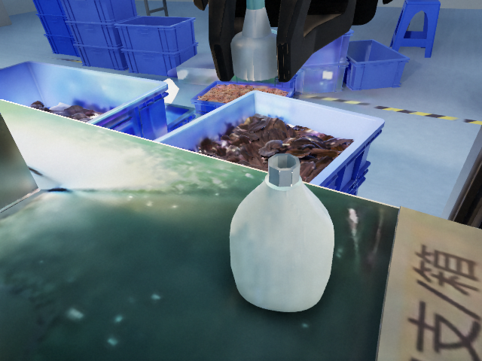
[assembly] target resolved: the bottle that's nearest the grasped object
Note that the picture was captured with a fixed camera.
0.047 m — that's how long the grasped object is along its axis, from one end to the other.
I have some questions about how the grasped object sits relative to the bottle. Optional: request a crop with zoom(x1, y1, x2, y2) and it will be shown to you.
zoom(120, 0, 350, 230)
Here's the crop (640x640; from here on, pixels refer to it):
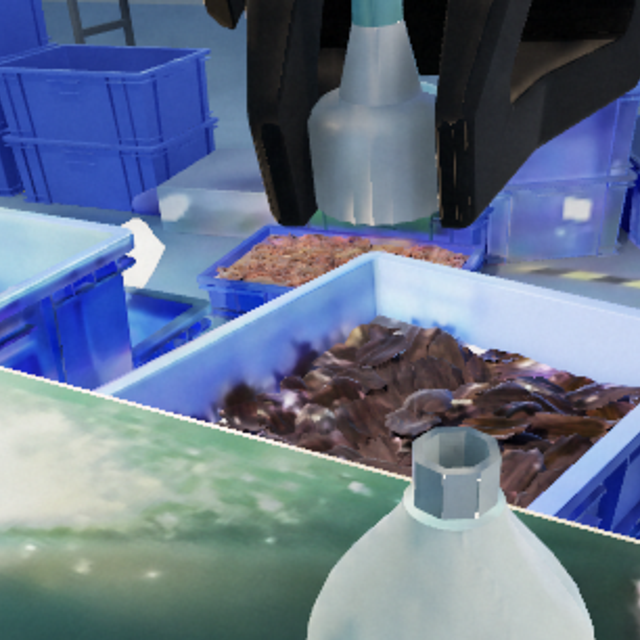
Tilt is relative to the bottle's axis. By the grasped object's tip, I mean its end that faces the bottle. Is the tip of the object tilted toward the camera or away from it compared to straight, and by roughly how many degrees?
Away from the camera, 5°
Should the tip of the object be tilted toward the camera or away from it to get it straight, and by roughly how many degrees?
Toward the camera, 5°
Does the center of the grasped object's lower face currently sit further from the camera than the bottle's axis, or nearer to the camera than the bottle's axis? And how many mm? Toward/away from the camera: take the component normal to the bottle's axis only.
further, 1.9 mm
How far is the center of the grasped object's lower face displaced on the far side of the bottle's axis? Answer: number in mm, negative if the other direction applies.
1.9
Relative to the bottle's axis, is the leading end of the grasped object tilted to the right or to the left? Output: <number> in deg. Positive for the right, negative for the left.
1
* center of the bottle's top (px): [456, 449]
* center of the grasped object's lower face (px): [384, 197]
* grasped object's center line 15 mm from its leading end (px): [379, 57]
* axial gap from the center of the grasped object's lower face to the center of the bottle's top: 33.6 mm
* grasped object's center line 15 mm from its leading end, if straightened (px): [382, 53]
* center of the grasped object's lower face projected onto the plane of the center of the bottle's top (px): [388, 441]
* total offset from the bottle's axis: 9.5 mm
